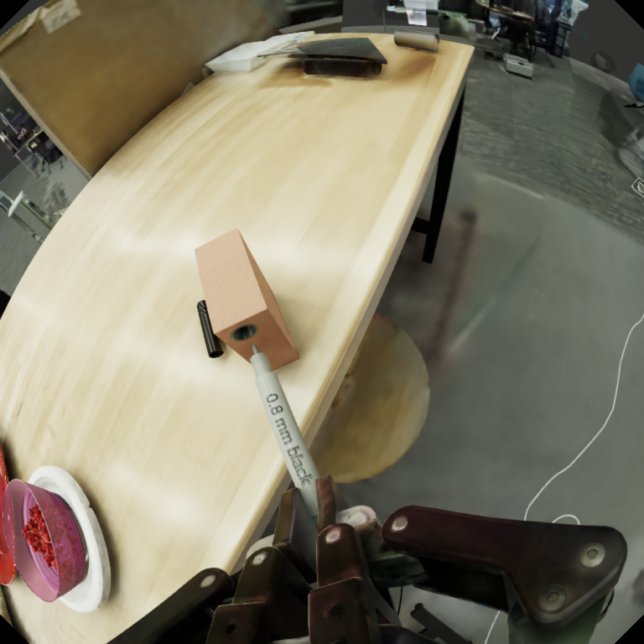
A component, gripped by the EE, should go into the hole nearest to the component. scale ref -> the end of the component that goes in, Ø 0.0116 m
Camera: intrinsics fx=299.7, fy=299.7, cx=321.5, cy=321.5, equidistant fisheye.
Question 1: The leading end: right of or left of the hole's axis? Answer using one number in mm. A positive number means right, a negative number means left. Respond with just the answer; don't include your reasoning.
+2.5
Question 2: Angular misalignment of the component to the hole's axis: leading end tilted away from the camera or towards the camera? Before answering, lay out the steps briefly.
If it were straight, the component would be seen about 64° from end-on
It's seen about 58° from end-on
Its back end leans 64 - 58 = 6° towards the camera, so its leading end points away from the camera
Answer: Away
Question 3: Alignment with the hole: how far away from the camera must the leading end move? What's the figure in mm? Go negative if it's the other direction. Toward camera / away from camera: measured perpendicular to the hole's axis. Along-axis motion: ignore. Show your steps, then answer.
Leading end at (253, 344), hole at (244, 332)
Gap along the axis ≈ 3.2 mm
Pushed straight in, it lands at (251, 339)
Its miss has a component of 8.6 px away from the camera
Scale that way ≈ 0.91 px/mm
Offset = 8.6 / 0.91 = 9.5 mm
Answer: -9.5
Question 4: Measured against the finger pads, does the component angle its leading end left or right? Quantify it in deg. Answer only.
Left, 1°
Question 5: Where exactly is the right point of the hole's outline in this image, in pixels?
(256, 328)
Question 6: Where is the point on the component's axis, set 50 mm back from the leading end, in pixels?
(287, 432)
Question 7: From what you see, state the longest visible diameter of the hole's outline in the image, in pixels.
25 px
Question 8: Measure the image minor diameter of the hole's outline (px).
12 px
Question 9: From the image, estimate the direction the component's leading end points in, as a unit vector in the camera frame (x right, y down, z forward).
[-0.40, -0.76, 0.51]
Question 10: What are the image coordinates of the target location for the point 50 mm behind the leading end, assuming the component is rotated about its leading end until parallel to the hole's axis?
(287, 434)
